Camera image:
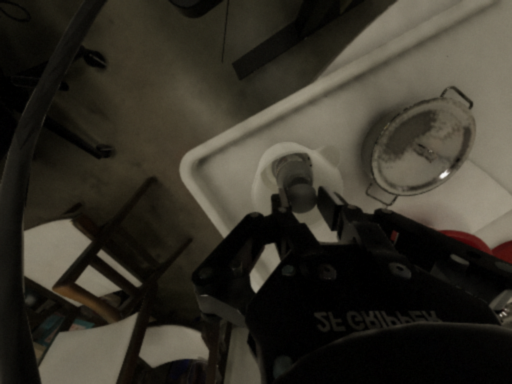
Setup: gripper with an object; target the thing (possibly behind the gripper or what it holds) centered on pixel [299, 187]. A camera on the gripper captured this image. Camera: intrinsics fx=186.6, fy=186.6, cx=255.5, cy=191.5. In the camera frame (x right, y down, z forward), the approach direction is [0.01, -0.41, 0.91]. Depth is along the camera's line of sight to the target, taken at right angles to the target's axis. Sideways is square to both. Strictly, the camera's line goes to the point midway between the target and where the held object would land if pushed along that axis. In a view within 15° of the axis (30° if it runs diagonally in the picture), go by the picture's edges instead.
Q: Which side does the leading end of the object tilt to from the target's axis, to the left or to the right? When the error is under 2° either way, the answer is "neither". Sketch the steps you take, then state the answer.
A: Leading end at (299, 196)
10 mm back along its center line: (302, 204)
If it were straight, that would be at (302, 201)
The difference has a component of 1.3 px to the left
At about 1.16 px/mm, that's 1.3 / 1.16 = 1.1 mm
Its tail end leans asin(1.1 / 10) = 6° that way, so its leading end points to the right
=> right
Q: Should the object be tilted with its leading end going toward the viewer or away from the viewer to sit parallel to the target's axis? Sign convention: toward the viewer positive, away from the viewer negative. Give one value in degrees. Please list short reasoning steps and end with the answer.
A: If it were straight, the object would be seen about 28° from end-on
It's seen about 42° from end-on
Its tail end leans 42 - 28 = 14° away from the viewer, so its leading end points toward the viewer
=> -14
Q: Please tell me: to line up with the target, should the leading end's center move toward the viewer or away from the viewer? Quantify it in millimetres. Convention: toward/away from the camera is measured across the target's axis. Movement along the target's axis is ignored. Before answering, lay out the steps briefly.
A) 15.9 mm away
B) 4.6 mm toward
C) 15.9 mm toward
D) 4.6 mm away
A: Leading end at (299, 196), target at (299, 187)
Gap along the axis ≈ 9.2 mm
Pushed straight on, it lands at (297, 192)
Its miss has a component of 4.3 px away from the viewer
Scale that way ≈ 0.93 px/mm
Offset = 4.3 / 0.93 = 4.6 mm
=> B
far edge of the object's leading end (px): (305, 206)
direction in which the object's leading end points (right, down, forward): [0.00, -0.63, 0.78]
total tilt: 15°
